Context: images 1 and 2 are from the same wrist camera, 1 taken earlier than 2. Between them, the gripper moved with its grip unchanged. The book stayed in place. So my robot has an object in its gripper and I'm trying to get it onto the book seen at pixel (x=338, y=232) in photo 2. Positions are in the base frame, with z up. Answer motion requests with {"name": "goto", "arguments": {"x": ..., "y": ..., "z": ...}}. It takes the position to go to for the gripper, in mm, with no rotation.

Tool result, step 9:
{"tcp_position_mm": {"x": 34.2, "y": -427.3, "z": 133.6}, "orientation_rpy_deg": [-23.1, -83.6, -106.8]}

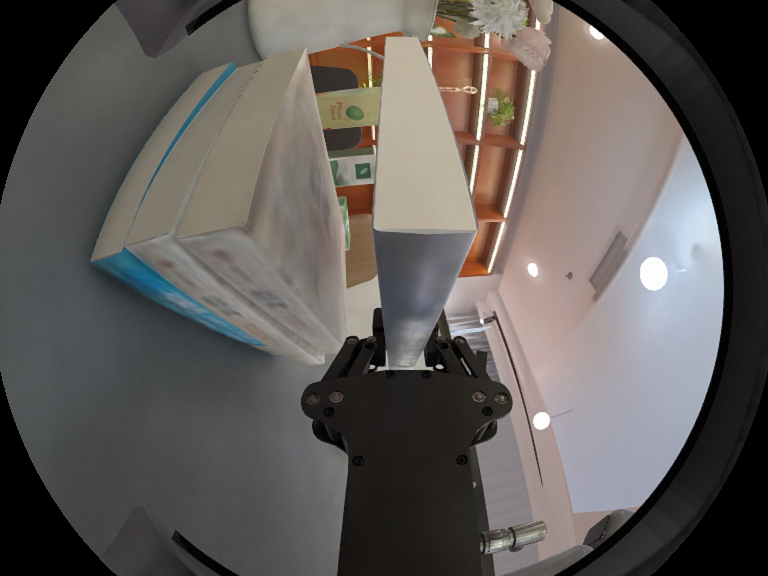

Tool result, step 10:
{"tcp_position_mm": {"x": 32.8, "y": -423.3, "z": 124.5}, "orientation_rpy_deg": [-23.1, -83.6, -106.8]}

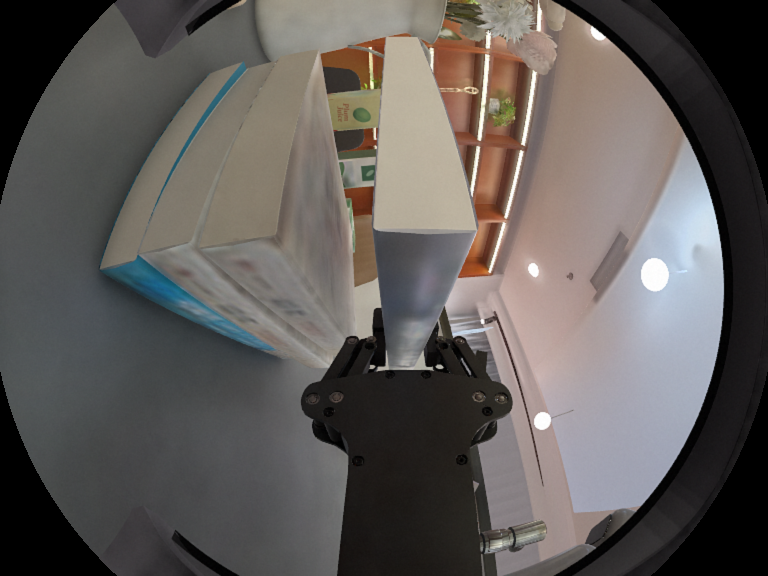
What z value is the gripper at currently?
124.5 mm
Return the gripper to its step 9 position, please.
{"name": "goto", "arguments": {"x": 34.2, "y": -427.3, "z": 133.6}}
